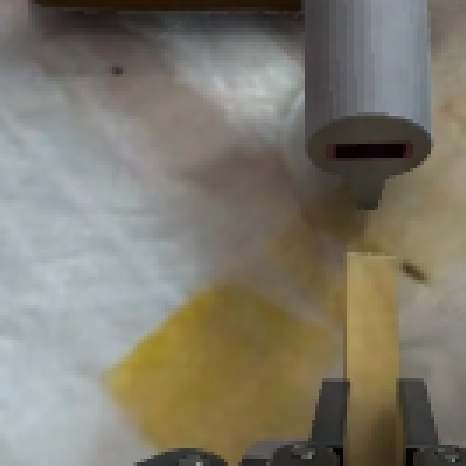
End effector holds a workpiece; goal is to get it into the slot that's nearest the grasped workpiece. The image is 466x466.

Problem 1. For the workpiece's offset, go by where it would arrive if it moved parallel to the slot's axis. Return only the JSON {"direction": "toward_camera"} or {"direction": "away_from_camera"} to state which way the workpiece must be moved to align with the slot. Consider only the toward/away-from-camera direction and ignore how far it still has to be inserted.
{"direction": "toward_camera"}
